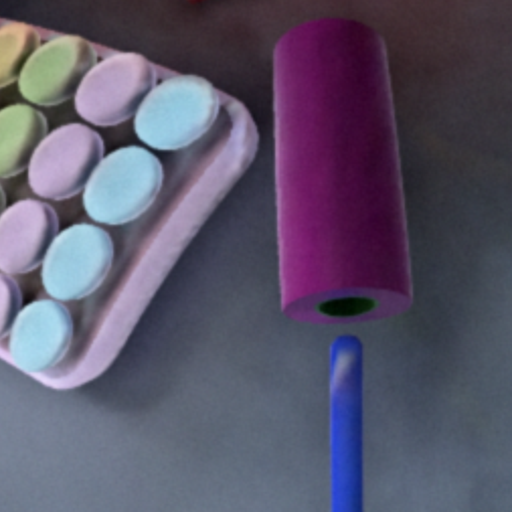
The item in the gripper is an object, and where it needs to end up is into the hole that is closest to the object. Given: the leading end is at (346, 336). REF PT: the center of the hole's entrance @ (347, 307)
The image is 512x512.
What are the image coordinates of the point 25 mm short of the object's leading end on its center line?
(347, 470)

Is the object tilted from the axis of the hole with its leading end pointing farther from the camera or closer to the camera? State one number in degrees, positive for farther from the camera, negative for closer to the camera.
1

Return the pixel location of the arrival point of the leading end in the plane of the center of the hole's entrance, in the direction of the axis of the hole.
(345, 322)

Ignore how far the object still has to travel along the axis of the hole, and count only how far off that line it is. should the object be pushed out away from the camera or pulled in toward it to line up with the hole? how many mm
pulled in toward the camera, 10 mm

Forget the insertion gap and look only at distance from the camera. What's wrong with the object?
Too far from the camera.

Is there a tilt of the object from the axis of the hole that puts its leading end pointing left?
no

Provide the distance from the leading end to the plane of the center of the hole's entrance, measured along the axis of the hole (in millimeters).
3 mm

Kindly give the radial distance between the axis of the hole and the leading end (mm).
10 mm
